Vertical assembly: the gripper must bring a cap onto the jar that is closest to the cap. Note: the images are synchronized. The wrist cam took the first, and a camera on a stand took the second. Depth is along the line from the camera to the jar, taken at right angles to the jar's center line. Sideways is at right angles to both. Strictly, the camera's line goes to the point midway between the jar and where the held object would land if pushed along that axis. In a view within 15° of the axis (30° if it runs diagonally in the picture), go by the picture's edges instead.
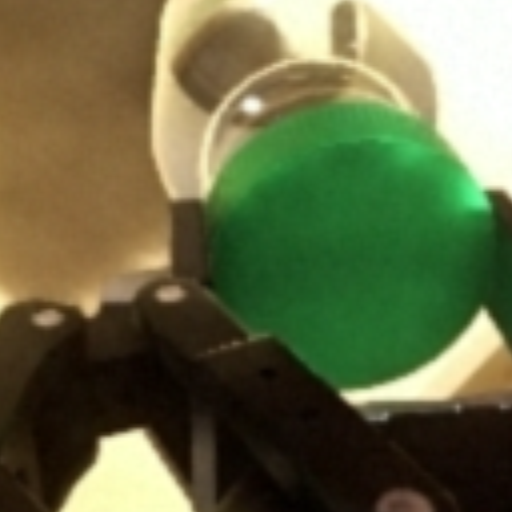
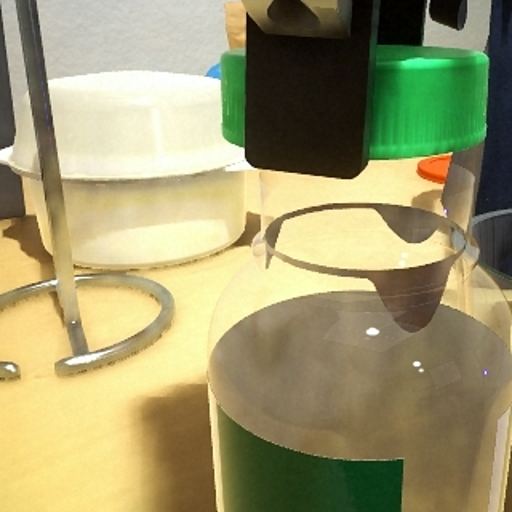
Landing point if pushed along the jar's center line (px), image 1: [321, 181]

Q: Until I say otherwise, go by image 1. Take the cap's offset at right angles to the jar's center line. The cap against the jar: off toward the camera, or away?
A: away

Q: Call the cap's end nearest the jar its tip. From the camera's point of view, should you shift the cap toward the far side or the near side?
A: The near side
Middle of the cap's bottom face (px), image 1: [341, 235]
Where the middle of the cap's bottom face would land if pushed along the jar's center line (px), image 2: [352, 240]
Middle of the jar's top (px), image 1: [315, 170]
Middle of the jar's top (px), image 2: [365, 239]
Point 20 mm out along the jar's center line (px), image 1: [329, 208]
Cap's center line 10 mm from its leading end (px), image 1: [350, 259]
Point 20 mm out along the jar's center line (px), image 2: [366, 159]
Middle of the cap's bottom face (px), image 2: [353, 130]

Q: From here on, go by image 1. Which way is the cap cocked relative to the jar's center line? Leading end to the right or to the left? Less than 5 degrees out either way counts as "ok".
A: ok
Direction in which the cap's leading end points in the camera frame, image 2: [-0.01, 0.94, 0.34]
